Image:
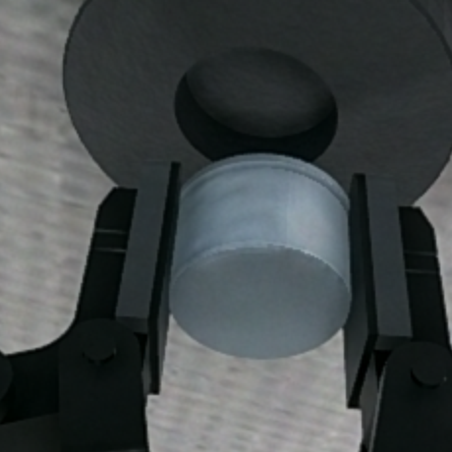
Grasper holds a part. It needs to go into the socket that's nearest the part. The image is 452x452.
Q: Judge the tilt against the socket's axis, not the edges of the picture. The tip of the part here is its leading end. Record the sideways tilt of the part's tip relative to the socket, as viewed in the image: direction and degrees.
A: Left, 6°

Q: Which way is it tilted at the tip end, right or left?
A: left

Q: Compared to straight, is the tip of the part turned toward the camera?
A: No

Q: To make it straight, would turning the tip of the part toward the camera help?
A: Yes

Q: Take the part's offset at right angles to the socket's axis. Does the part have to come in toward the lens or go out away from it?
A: out

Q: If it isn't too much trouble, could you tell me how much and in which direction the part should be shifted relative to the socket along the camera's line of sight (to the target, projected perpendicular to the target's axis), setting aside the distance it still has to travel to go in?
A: 0.9 mm away from the camera
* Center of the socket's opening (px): (254, 115)
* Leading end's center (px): (261, 220)
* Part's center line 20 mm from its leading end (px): (258, 301)
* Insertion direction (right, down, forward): [0.19, -0.75, 0.63]
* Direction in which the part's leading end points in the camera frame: [0.08, -0.74, 0.66]
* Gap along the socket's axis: 30.0 mm
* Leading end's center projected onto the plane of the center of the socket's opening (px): (281, 117)
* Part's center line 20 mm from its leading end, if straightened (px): (245, 302)
